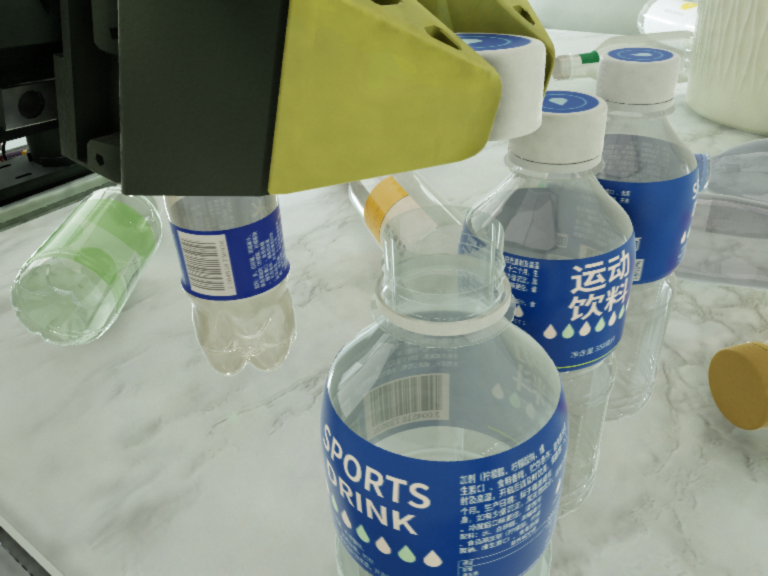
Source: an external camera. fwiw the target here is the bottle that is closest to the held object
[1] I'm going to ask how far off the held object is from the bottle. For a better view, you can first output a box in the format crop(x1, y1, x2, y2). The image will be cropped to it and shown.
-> crop(340, 20, 640, 320)
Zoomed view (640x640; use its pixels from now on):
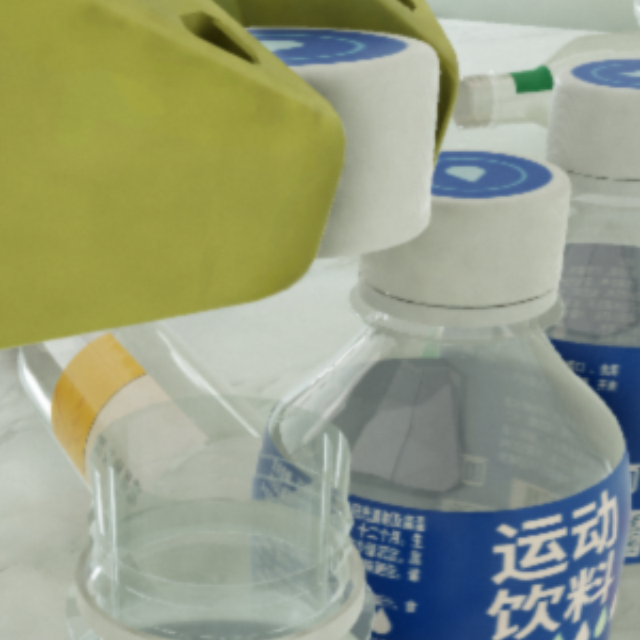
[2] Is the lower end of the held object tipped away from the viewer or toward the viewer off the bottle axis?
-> toward
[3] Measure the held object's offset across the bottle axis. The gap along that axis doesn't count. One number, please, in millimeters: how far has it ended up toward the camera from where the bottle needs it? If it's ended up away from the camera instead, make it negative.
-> -3 mm
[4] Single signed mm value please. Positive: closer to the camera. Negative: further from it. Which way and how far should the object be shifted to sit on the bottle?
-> 3
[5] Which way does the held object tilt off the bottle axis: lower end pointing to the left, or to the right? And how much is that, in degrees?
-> left, 1°
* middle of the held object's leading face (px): (261, 217)
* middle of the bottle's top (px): (218, 449)
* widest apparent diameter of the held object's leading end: 332 px
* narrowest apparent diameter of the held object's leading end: 80 px
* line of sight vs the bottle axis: 63°
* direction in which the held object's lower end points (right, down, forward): [0.02, 0.88, 0.47]
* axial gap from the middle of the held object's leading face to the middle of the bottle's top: 23 mm
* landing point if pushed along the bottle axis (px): (257, 434)
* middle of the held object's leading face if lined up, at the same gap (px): (219, 229)
